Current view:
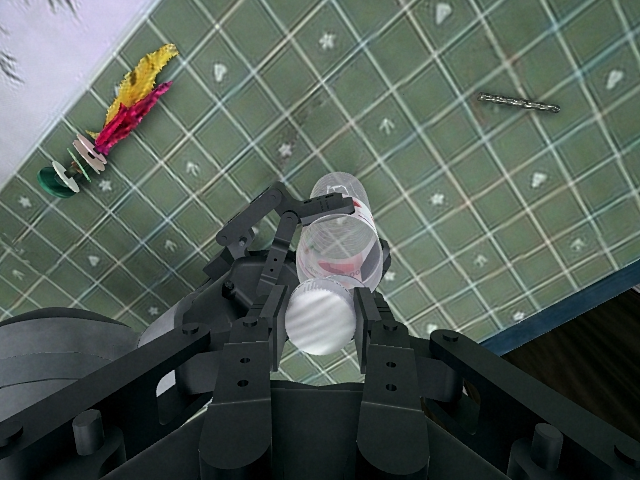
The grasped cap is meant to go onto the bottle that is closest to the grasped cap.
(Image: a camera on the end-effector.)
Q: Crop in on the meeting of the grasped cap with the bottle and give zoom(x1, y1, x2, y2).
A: zoom(260, 220, 420, 380)
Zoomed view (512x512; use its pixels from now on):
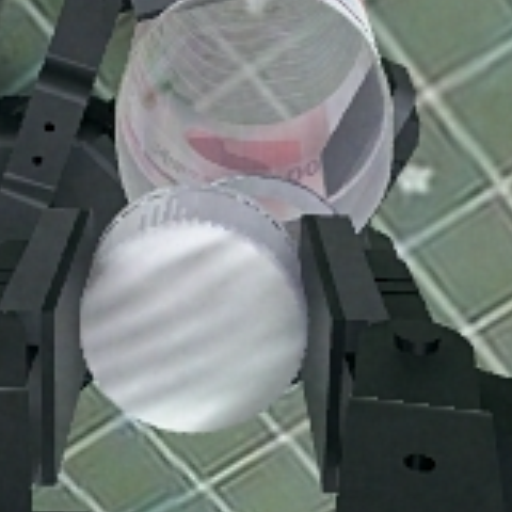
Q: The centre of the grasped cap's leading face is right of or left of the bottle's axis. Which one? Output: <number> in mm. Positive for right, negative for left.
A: -9
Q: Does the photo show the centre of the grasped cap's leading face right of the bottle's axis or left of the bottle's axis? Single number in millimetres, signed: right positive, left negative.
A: -9
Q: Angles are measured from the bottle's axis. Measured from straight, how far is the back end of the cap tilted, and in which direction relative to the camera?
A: 12°, toward the camera
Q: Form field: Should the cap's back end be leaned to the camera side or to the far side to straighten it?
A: The back end should be leaned 12° to the far side.
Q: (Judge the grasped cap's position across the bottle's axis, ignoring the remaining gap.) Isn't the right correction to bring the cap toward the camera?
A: No
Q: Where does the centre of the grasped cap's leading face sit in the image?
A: (195, 283)
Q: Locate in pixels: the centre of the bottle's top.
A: (254, 262)
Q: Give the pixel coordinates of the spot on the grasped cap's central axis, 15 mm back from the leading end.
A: (193, 328)
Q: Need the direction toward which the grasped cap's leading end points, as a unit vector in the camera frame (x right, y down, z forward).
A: [0.03, -0.20, 0.98]
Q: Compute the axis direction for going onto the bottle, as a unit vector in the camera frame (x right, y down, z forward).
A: [0.05, -0.40, 0.92]
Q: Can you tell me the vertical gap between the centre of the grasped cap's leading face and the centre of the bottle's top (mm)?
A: 23 mm
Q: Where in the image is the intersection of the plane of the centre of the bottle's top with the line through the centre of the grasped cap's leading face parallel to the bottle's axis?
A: (201, 204)
